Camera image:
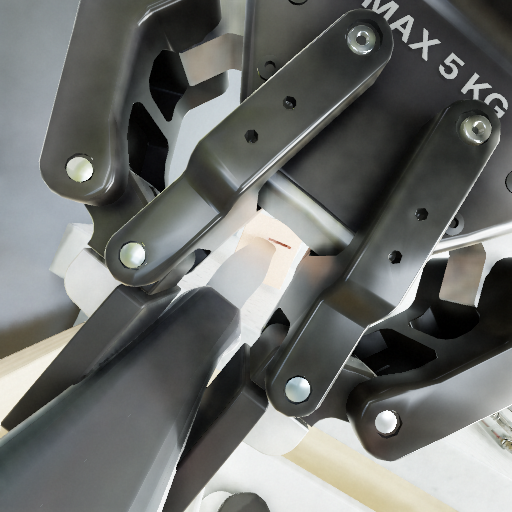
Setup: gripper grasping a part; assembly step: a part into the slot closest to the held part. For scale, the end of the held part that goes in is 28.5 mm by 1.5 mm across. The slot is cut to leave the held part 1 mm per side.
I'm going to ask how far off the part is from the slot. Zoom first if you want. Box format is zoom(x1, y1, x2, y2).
zoom(220, 200, 320, 300)
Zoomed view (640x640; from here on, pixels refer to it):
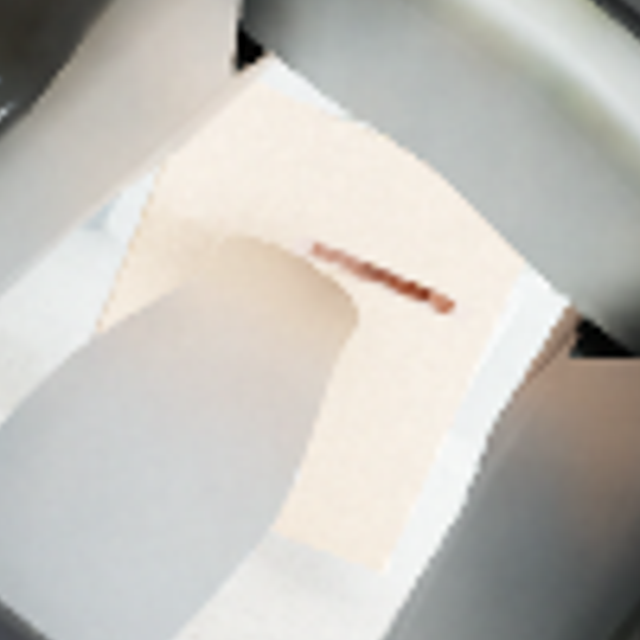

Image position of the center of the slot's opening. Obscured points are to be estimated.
(383, 278)

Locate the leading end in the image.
(305, 262)

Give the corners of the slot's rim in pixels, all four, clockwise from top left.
(314, 240), (458, 300), (451, 316), (307, 256)

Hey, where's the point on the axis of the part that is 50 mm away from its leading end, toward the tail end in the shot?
(263, 324)

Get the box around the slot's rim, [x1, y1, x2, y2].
[307, 240, 458, 316]

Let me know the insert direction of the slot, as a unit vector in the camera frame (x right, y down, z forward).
[-0.05, -0.16, 0.99]

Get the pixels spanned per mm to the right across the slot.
5.2

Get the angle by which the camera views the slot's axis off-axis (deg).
11°

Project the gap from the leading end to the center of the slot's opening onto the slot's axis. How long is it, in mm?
Unclear from nearly end-on: roughly 0 to 19 mm. A side view would settle it.

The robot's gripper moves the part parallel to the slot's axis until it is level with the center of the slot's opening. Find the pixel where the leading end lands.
(304, 262)

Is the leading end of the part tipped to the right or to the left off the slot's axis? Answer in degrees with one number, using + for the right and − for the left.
14

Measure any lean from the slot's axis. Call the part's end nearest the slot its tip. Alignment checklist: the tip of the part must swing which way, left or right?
left

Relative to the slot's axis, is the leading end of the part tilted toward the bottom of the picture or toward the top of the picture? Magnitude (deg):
up, 6°

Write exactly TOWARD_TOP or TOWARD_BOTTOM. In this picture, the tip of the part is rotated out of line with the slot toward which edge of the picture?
TOWARD_TOP

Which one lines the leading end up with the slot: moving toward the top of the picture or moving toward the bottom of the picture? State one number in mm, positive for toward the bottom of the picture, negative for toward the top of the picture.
3

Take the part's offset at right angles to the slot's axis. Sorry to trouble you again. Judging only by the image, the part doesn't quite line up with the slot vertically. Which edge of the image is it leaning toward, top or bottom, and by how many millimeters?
Top, 3 mm
